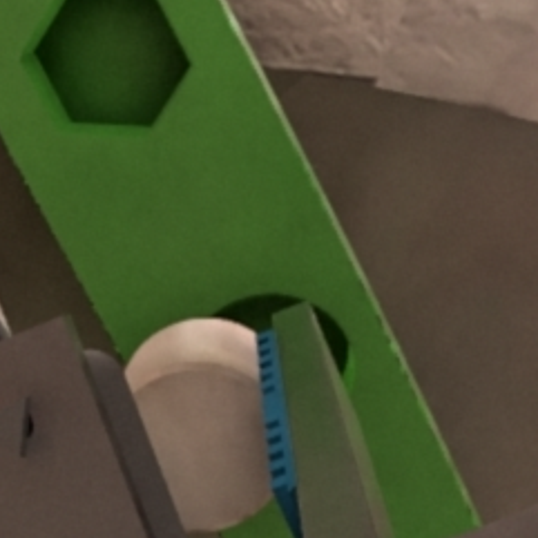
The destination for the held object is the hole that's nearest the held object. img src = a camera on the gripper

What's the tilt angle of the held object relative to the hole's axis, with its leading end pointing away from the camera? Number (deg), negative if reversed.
1.6

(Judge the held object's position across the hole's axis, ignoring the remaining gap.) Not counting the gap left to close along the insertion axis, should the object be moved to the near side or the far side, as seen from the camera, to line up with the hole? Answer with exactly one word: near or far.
far

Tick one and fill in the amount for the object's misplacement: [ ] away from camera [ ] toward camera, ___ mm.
Toward camera, 3.6 mm

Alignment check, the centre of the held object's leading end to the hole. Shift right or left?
Right

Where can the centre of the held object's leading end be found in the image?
[204, 398]

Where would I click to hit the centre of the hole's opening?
[268, 374]

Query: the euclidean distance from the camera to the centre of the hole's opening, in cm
21.4 cm

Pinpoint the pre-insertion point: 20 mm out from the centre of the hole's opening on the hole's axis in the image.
[269, 415]

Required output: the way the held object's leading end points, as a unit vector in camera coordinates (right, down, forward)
[0.12, -0.20, 0.97]

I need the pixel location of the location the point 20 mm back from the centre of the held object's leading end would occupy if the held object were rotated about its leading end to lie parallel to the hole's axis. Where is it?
[197, 447]

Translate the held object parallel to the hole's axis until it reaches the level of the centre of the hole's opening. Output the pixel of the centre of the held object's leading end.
[210, 352]

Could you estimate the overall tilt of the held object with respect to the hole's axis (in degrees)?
1.9 degrees
